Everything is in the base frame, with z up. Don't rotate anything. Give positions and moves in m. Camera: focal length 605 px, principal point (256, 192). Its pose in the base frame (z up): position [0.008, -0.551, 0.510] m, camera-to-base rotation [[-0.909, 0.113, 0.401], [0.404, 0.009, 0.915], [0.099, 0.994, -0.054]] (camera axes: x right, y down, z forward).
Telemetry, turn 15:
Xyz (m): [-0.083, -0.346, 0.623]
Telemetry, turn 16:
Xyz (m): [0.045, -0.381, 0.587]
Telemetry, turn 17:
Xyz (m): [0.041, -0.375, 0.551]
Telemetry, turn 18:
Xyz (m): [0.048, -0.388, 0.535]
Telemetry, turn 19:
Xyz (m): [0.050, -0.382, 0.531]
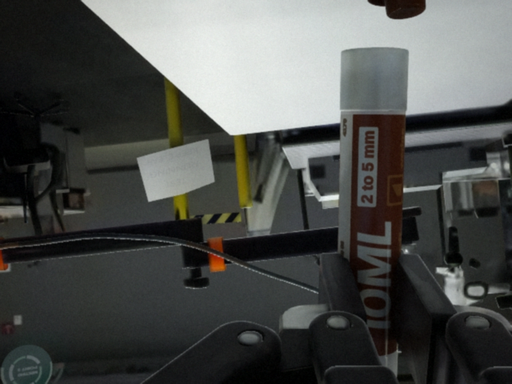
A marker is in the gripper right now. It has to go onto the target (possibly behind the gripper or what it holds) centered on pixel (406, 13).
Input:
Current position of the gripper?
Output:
[0.050, -0.382, 0.531]

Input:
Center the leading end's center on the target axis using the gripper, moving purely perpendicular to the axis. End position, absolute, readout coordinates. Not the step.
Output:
[0.040, -0.384, 0.531]

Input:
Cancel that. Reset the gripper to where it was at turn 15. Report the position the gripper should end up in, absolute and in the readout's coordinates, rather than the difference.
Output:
[-0.083, -0.346, 0.623]
